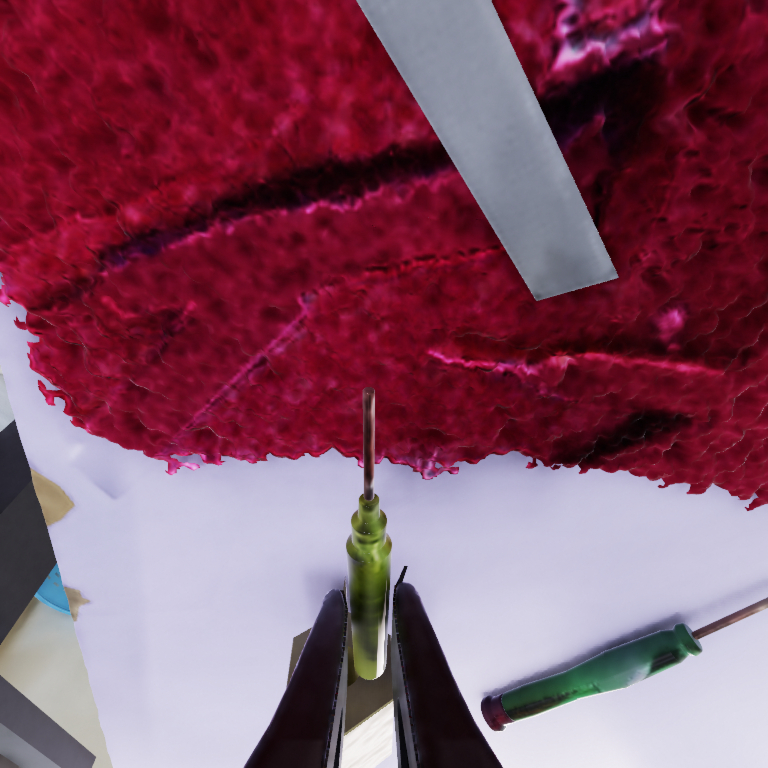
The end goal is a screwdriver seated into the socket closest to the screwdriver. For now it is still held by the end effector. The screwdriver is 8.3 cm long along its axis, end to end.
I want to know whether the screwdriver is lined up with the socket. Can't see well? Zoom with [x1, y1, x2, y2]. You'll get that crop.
[270, 518, 520, 768]
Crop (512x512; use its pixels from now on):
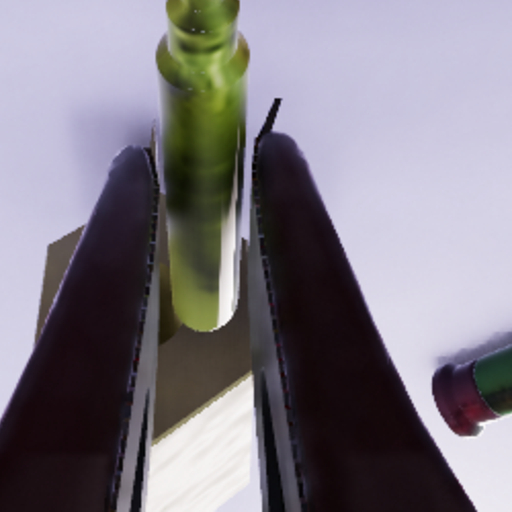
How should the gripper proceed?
Move the screwdriver 7.9 mm left and 8.8 mm away from the camera. Then slide it straight in.
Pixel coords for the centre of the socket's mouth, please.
(144, 304)
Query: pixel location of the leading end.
(205, 297)
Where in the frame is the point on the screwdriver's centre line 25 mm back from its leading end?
(204, 184)
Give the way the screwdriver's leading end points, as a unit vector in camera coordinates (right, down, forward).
[-0.01, 0.84, 0.55]
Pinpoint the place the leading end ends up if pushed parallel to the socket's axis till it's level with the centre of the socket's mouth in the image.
(207, 366)
